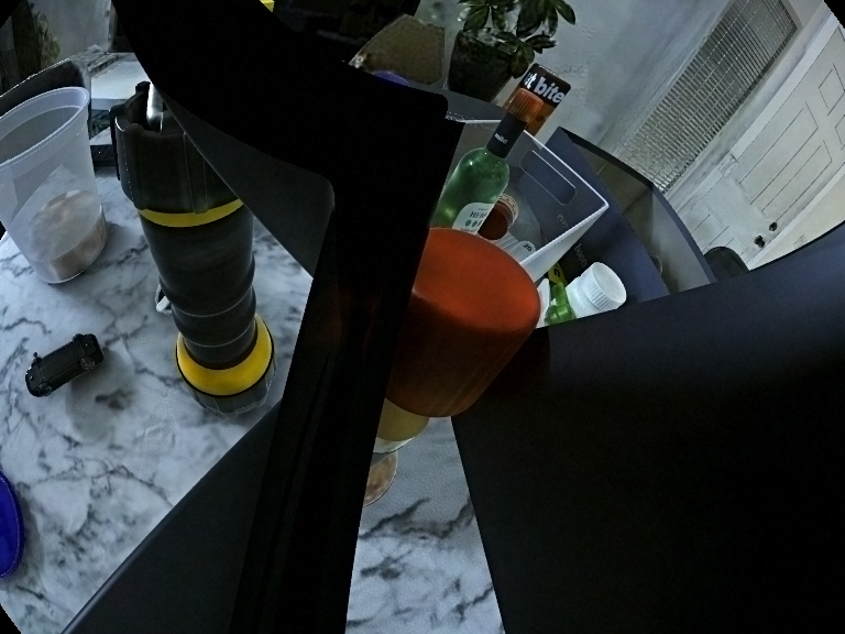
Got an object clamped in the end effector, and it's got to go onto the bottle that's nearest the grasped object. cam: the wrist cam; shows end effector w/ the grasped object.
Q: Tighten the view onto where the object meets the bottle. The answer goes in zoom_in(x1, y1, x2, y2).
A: zoom_in(270, 240, 570, 540)
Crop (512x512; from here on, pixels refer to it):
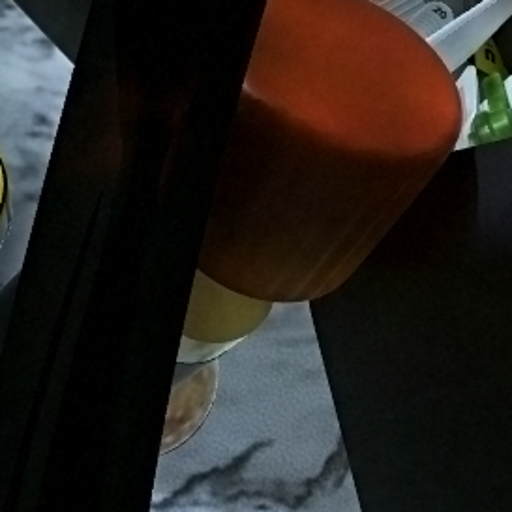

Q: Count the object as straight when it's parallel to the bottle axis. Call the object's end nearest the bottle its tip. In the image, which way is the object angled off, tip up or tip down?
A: Tip down

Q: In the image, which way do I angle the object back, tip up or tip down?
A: Tip up

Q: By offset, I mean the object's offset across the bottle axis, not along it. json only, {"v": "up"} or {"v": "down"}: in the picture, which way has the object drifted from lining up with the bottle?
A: {"v": "down"}

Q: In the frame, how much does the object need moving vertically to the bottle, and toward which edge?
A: 1.1 mm, toward the top edge

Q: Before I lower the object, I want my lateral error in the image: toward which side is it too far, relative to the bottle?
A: The left.

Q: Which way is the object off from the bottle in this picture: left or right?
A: left
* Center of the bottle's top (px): (211, 275)
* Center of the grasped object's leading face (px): (265, 206)
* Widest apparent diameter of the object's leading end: 217 px
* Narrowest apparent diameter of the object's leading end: 164 px
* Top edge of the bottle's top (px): (213, 211)
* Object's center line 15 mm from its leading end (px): (320, 110)
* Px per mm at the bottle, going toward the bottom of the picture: 6.4
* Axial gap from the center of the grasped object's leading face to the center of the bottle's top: 25.3 mm
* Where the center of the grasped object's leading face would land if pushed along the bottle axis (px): (202, 280)
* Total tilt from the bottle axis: 10°
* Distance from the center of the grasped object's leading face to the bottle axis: 1.7 mm
